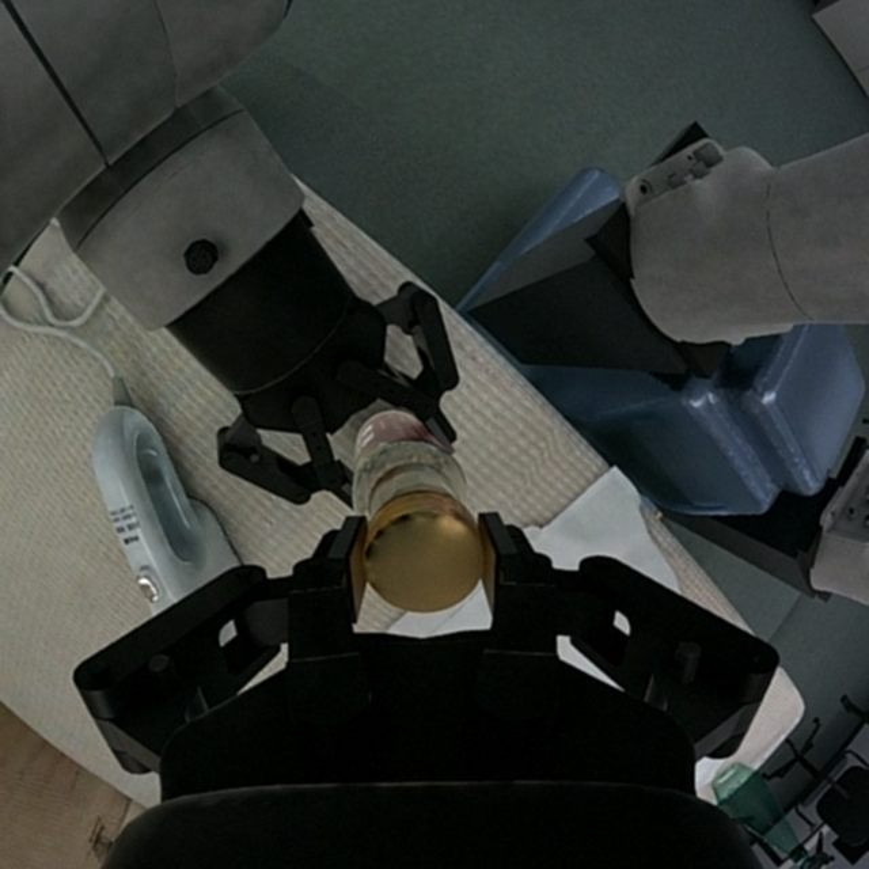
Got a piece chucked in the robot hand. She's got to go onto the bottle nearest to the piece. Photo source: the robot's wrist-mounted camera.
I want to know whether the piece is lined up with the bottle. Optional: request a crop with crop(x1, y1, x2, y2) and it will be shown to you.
crop(330, 450, 500, 620)
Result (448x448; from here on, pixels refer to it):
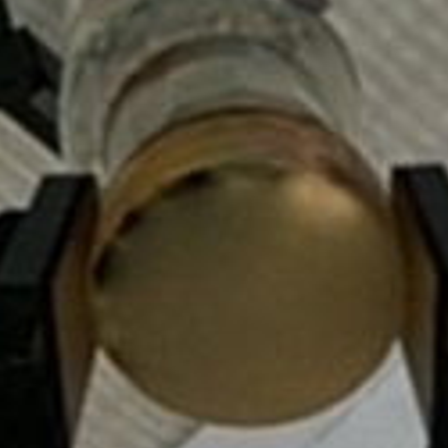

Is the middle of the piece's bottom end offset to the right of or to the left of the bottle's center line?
Left

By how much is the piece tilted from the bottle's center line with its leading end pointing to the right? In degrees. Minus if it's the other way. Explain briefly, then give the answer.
Leading end at (246, 239)
10 mm back along its center line: (246, 275)
If it were straight, that would be at (257, 268)
The difference has a component of 12.7 px to the left
At about 7.66 px/mm, that's 12.7 / 7.66 = 1.7 mm
Its tail end leans asin(1.7 / 10) = 10° that way, so its leading end points to the right
=> 10

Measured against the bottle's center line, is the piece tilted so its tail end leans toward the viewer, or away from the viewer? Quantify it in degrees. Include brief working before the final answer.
Leading end at (246, 239)
10 mm back along its center line: (246, 275)
If it were straight, that would be at (257, 268)
The difference has a component of 3.1 px away from the viewer
At about 6.77 px/mm, that's 3.1 / 6.77 = 0.5 mm
Its tail end leans asin(0.5 / 10) = 3° that way, so its leading end points toward the viewer
=> Away, 3 degrees
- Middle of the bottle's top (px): (240, 202)
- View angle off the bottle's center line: 23 degrees
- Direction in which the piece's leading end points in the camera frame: [-0.02, -0.26, 0.96]
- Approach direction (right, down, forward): [-0.17, -0.16, 0.97]
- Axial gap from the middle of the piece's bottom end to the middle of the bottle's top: 8.1 mm
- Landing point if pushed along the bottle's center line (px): (238, 217)
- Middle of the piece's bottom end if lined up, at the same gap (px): (249, 223)
